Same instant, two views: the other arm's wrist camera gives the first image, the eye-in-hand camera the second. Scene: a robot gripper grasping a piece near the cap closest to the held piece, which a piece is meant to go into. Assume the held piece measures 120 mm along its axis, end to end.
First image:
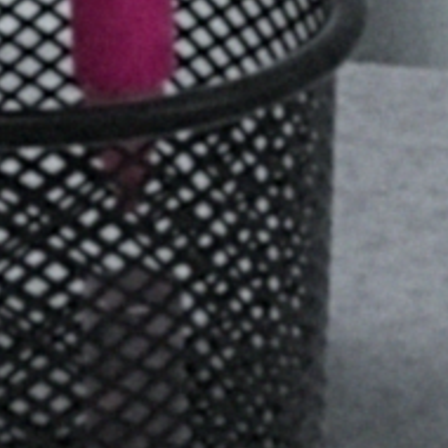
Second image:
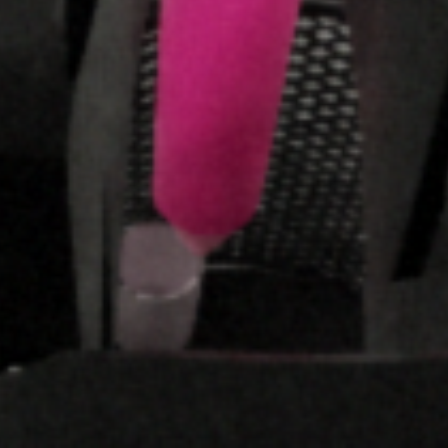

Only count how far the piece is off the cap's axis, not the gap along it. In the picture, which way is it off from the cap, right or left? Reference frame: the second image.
right
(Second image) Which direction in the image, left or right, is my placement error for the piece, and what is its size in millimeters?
Right, 6.7 mm
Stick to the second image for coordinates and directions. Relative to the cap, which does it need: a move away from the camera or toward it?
away
